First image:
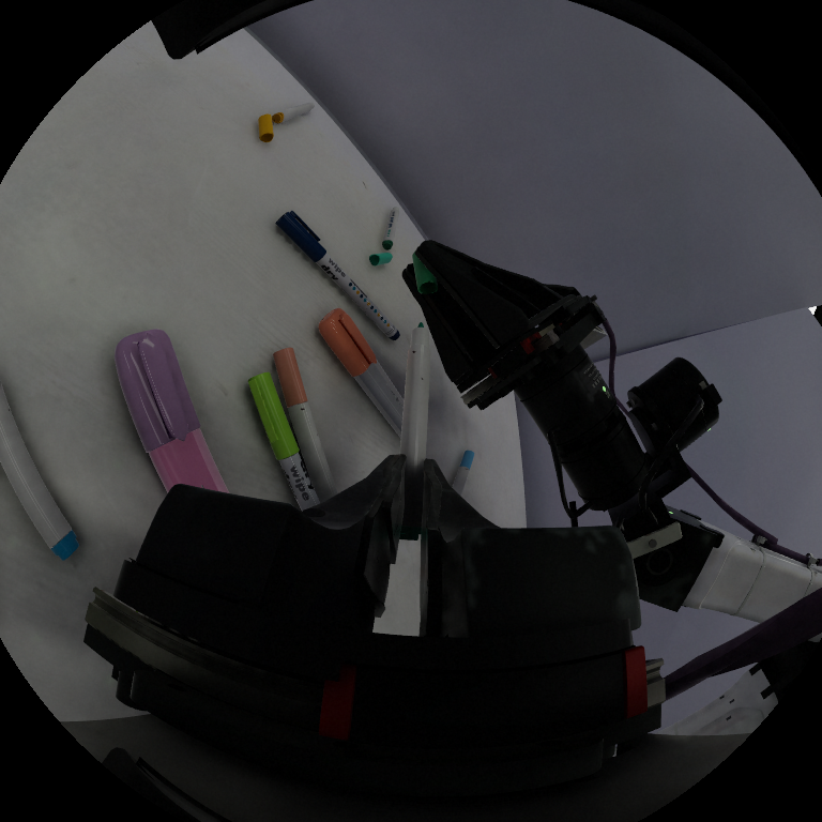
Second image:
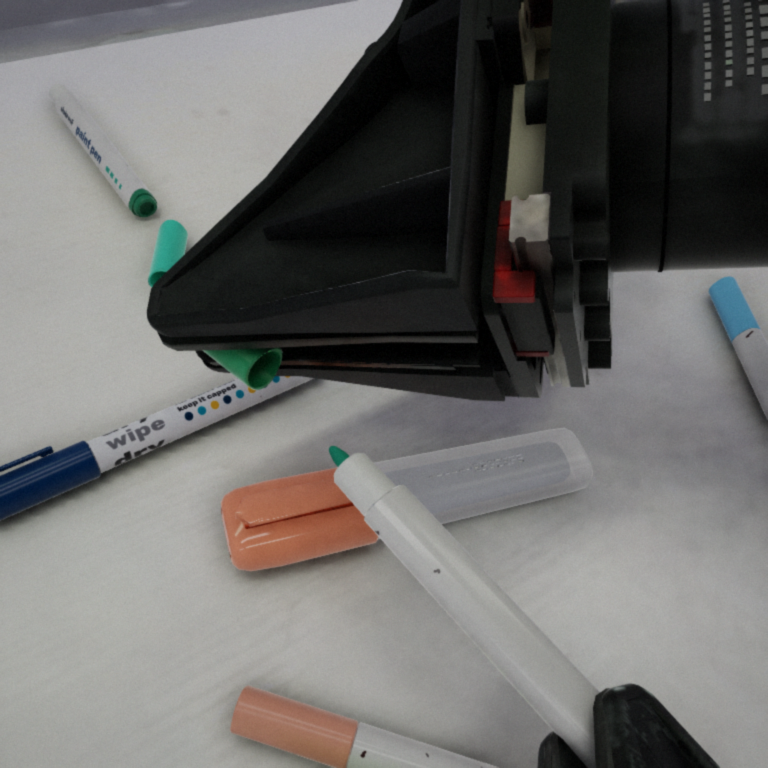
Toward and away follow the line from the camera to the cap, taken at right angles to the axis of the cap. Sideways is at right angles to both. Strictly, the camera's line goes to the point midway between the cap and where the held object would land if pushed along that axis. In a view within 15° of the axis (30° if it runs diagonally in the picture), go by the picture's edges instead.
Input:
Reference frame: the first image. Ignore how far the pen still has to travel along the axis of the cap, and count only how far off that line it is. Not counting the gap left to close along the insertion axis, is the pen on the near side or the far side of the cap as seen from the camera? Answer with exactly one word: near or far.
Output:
far
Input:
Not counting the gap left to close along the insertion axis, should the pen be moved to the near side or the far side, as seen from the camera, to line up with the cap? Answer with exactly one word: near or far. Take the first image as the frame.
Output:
near
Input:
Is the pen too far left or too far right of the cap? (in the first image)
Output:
left
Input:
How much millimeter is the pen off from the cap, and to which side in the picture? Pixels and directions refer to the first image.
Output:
7.4 mm to the left
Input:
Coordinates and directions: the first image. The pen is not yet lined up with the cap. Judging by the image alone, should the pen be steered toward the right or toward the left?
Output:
Toward the right
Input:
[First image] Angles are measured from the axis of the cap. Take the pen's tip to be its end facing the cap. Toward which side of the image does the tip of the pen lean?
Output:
Right
